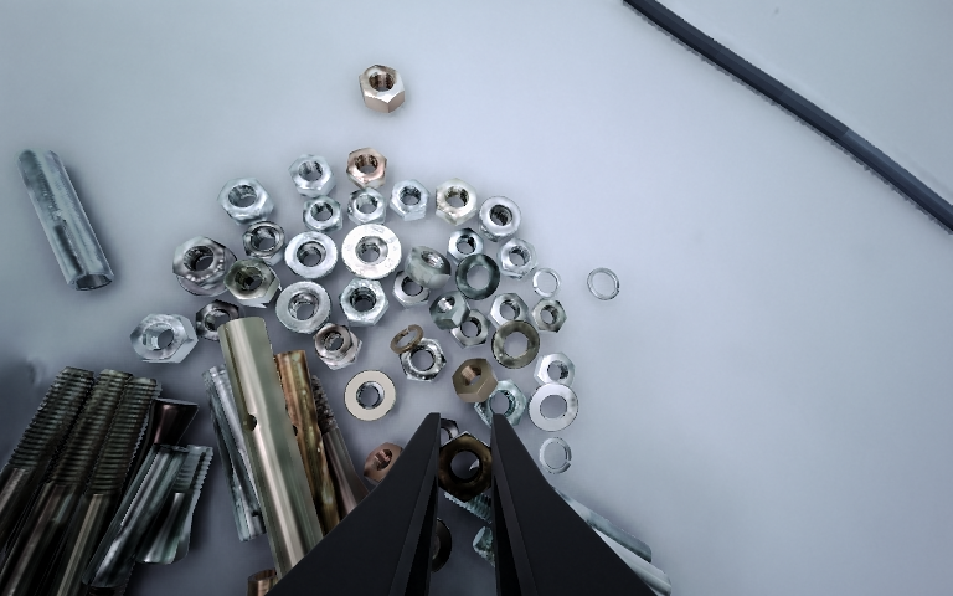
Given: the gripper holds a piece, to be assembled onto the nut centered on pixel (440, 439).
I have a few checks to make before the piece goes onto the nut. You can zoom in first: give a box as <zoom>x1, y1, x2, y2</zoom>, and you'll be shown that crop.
<zoom>370, 380, 530, 540</zoom>
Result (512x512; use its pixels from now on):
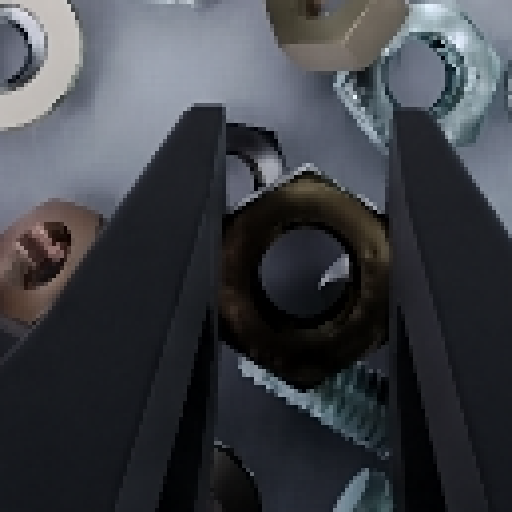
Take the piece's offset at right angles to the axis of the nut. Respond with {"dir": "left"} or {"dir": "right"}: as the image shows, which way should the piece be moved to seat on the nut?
{"dir": "left"}
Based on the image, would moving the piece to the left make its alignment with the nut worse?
No
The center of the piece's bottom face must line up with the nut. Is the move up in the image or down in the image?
Up
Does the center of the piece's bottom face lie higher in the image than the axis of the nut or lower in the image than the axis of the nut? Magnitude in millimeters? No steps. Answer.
Lower, 5.2 mm
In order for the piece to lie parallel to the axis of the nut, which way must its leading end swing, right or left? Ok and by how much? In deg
Left, 7 deg
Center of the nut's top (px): (226, 189)
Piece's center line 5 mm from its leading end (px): (305, 275)
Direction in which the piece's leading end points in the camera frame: [-0.04, 0.26, 0.96]
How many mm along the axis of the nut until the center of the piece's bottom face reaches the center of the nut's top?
Hard to tell when looking along the axis: probably 10 to 24 mm. A side view would settle it.
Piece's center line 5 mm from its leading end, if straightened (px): (312, 274)
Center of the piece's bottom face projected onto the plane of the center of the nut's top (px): (282, 245)
